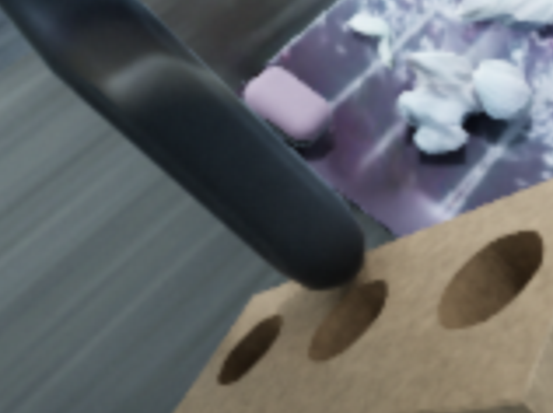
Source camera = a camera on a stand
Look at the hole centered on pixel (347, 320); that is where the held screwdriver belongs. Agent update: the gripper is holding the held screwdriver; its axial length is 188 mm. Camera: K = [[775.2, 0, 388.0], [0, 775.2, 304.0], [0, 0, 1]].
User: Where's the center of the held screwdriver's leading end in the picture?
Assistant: (352, 275)

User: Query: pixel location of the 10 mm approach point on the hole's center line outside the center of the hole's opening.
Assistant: (310, 284)

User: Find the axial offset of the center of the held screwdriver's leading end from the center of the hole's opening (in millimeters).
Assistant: 0

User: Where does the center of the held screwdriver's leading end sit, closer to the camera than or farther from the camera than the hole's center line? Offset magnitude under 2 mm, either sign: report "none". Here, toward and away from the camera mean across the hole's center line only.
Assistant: Farther

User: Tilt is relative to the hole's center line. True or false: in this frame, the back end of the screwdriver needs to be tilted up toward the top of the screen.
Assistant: True

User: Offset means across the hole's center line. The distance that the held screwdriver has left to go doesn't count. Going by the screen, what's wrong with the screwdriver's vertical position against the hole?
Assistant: It's high

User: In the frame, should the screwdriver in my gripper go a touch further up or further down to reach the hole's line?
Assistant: down

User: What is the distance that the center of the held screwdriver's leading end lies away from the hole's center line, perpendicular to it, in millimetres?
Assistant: 16
